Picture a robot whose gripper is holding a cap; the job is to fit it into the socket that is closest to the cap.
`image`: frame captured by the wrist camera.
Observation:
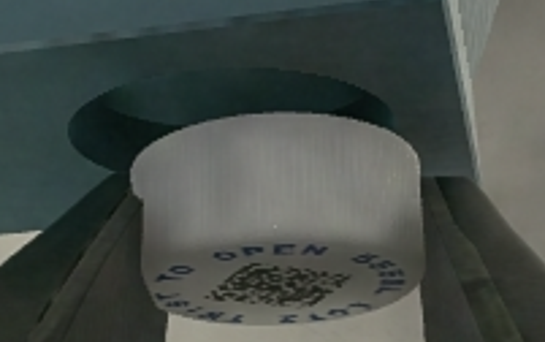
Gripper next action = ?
Tilt the cap's rear end 3° farther from the camera, pivoting on its leading end. Move the cap 4.4 mm left. Then slide it straight in.
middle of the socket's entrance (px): [232, 133]
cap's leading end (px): [275, 172]
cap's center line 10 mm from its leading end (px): [278, 263]
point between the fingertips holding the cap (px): [276, 167]
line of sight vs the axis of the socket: 69°
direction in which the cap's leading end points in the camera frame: [-0.03, -0.90, 0.44]
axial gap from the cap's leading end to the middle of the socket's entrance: 4.7 mm
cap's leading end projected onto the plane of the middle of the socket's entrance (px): [273, 131]
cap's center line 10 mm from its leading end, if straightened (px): [278, 265]
